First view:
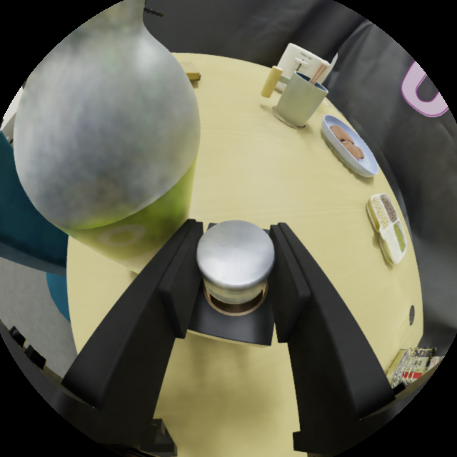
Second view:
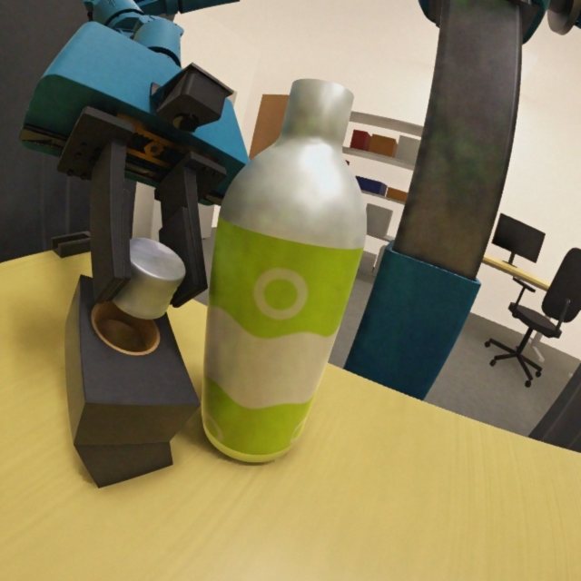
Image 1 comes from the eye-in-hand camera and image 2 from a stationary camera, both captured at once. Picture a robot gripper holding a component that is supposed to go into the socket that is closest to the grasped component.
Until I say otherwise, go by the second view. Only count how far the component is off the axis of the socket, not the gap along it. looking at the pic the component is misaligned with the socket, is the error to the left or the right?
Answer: to the left
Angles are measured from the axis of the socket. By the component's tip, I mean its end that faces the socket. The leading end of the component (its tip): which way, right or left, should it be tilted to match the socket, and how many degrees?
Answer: Left, 3.1°
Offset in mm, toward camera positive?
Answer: -1.3 mm
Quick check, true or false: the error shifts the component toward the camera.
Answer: False
